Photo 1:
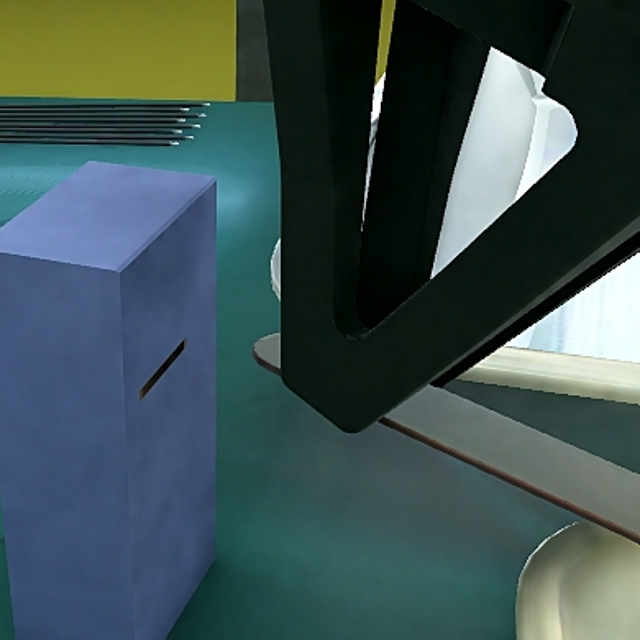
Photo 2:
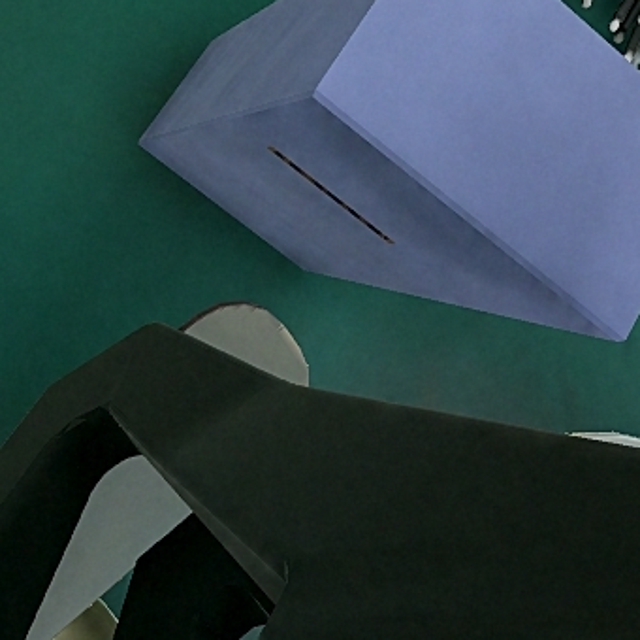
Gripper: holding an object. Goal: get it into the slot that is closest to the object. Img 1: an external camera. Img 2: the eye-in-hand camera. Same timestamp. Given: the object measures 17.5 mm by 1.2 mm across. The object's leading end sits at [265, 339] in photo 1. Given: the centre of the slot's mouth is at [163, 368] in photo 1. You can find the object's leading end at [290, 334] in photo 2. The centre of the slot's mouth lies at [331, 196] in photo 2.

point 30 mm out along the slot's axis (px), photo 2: [191, 413]

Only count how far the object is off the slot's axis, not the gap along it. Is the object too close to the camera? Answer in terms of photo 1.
Yes.

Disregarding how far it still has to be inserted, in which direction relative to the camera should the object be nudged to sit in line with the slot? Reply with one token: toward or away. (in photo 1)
away
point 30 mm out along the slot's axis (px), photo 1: [338, 401]
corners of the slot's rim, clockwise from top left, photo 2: [272, 151], [277, 151], [390, 239], [383, 238]
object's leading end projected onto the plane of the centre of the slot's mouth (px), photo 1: [167, 321]

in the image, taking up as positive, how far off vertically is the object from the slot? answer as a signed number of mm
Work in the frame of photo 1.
+8 mm

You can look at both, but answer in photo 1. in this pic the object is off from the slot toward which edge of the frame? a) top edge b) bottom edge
a
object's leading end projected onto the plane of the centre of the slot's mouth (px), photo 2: [371, 205]

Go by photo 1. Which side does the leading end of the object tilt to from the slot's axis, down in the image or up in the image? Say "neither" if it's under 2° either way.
up

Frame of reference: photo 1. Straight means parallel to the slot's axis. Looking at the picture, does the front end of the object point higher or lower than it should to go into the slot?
higher
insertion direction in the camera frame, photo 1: [-0.91, -0.18, 0.38]
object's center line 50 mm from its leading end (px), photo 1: [559, 471]

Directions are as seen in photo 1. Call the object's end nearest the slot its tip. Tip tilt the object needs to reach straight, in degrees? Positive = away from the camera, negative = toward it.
-12°

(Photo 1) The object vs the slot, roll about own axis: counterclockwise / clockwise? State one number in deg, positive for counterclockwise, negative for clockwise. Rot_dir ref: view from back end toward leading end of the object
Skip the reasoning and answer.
-9

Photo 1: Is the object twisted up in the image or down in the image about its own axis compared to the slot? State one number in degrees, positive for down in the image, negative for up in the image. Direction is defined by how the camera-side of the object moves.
-9
